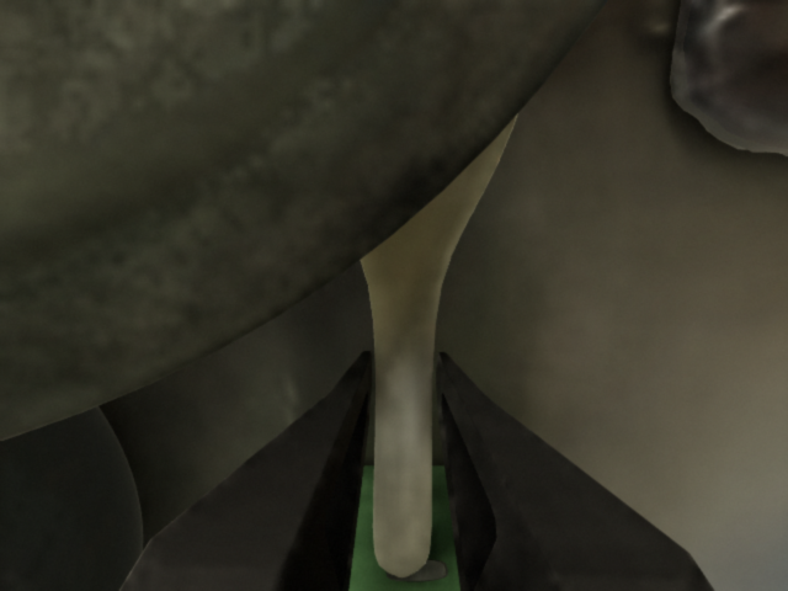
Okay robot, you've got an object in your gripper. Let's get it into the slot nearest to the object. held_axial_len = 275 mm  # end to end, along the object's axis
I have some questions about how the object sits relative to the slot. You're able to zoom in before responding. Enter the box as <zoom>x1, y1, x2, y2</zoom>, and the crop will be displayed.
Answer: <zoom>280, 370, 500, 590</zoom>
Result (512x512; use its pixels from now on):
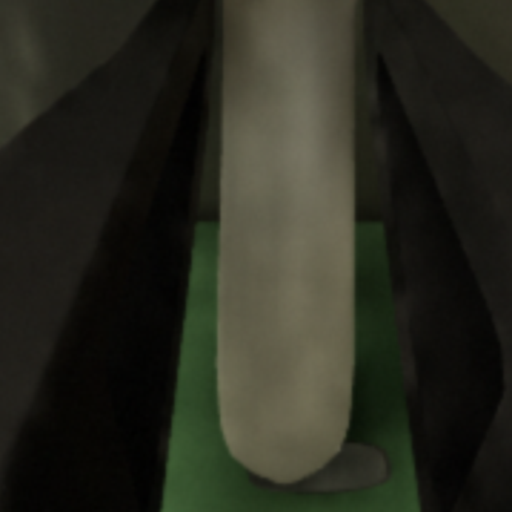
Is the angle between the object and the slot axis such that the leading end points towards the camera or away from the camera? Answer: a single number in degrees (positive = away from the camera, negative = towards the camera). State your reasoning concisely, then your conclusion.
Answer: If it were straight, the object would be seen about 38° from end-on
It's seen about 32° from end-on
Its rear end leans 38 - 32 = 6° towards the camera, so its leading end points away from the camera
Final answer: 6
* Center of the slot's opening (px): (319, 465)
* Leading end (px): (284, 459)
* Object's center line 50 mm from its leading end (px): (286, 256)
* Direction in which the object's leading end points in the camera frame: [0.00, 0.97, 0.24]
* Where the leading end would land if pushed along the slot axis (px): (284, 464)
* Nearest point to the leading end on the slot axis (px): (319, 460)
